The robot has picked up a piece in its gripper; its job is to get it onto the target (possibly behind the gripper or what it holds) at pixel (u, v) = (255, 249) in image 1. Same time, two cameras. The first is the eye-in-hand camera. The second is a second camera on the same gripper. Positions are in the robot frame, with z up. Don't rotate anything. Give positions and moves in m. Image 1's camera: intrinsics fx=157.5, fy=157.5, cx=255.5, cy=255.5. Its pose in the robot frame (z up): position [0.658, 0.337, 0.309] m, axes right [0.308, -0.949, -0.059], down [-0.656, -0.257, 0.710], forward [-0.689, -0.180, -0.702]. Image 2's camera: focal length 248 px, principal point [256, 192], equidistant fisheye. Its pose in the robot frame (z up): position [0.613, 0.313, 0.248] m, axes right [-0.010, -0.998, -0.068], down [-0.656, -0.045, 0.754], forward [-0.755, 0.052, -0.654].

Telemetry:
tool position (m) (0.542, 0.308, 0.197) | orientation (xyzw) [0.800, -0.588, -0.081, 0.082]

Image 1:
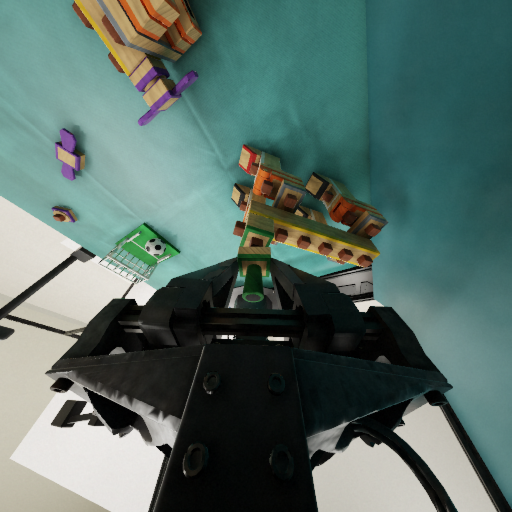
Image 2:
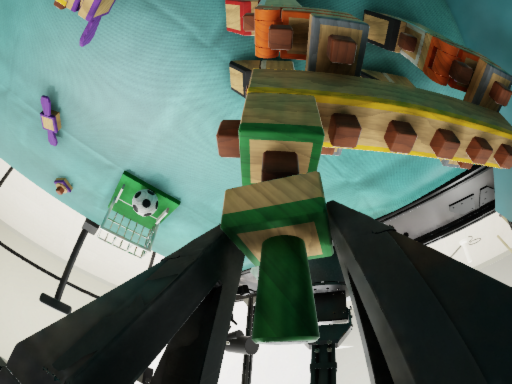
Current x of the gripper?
0.542
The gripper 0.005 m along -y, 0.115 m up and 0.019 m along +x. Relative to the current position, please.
(0.019, -0.005, 0.115)
